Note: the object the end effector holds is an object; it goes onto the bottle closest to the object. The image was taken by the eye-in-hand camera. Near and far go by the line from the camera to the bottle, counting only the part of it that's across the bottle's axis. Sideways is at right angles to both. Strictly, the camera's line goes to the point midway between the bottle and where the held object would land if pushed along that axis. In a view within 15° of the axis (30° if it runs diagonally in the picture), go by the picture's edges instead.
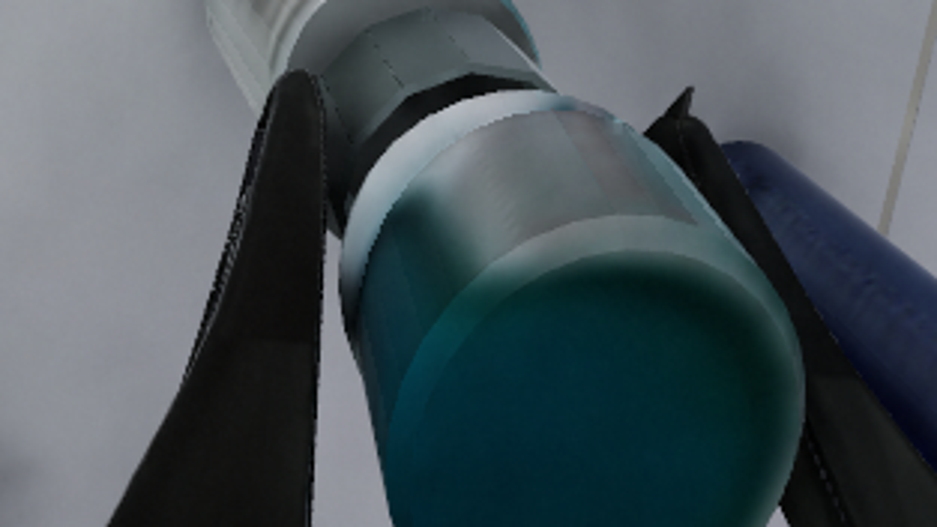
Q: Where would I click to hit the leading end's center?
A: (519, 291)

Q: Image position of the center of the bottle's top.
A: (469, 189)

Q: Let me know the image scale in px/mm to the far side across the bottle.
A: 7.4

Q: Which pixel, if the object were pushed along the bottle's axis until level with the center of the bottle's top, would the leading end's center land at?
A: (463, 197)

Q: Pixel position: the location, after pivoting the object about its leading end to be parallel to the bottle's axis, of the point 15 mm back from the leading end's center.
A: (576, 388)

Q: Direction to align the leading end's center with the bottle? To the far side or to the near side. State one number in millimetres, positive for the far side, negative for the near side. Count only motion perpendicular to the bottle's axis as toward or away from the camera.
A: -0.6

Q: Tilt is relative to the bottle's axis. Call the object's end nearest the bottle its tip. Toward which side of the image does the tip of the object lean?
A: Right

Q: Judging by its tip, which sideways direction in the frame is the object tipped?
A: Right
